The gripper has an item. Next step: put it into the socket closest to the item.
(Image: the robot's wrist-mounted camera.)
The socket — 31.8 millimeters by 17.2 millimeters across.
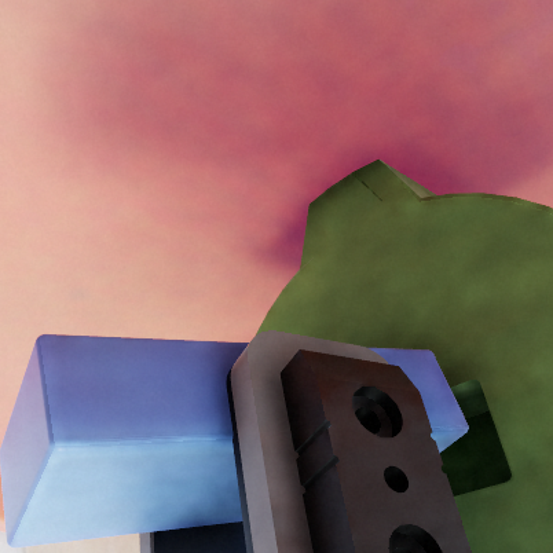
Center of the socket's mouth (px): [412, 454]
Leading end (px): [400, 432]
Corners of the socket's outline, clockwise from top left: [331, 433], [480, 376], [513, 480], [351, 524]
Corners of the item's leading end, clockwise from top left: [341, 433], [435, 346], [475, 430], [368, 509]
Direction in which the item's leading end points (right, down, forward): [0.86, 0.04, 0.52]
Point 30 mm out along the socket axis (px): [301, 448]
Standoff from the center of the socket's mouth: 4.6 mm
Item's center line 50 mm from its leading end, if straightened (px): [168, 410]
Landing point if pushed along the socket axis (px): [414, 433]
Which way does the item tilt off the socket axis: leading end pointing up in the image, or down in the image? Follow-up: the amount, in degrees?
Up, 6°
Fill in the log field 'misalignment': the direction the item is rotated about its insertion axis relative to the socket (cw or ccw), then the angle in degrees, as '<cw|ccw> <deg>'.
ccw 11
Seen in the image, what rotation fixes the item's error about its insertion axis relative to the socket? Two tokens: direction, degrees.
clockwise 11
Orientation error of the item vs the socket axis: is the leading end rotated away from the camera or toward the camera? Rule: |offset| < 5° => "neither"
Toward
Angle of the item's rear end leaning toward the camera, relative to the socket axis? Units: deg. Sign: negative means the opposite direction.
-17
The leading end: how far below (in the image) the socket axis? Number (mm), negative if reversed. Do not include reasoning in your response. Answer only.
-3.5
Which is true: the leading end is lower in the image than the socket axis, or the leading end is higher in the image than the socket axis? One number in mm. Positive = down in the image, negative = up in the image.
-3.5
